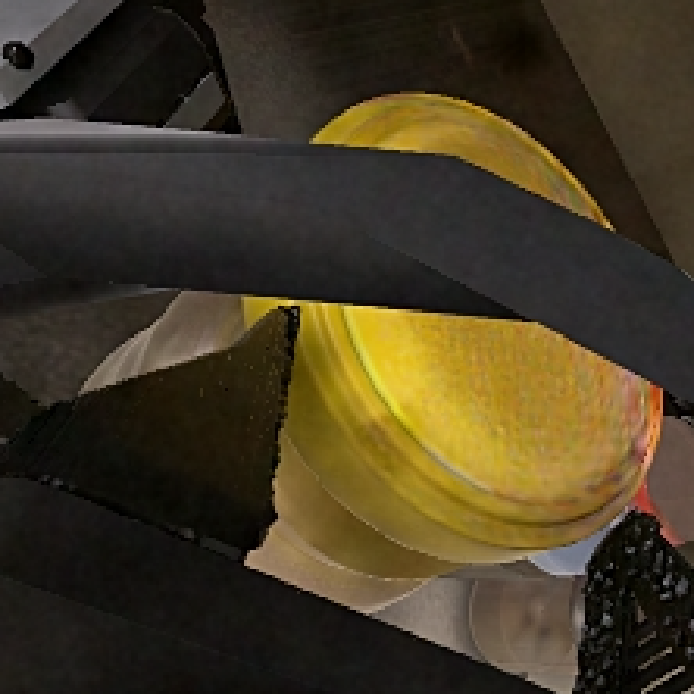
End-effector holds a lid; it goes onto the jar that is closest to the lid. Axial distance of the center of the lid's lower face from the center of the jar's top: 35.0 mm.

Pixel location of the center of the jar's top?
[415, 388]
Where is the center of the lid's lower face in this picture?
[464, 331]
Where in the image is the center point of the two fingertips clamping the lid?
[465, 440]
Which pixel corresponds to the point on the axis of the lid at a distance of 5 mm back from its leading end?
[476, 324]
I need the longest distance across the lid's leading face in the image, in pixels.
464 px
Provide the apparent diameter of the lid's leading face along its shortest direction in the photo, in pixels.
339 px
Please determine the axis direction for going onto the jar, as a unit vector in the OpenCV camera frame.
[-0.66, 0.24, 0.71]
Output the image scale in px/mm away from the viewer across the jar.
2.6
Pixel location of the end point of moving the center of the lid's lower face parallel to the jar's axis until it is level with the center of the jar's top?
[389, 363]
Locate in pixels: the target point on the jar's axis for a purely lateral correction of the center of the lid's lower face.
[492, 360]
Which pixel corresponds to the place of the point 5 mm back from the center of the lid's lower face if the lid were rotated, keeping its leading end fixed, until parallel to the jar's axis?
[476, 326]
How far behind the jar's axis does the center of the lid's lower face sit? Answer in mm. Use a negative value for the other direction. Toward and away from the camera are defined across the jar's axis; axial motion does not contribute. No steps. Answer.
-5.4
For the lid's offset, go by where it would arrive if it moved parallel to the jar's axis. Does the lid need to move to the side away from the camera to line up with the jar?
Yes
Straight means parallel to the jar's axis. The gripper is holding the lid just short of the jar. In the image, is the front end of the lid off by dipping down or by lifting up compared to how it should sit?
down
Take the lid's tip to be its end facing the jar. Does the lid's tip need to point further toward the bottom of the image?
No
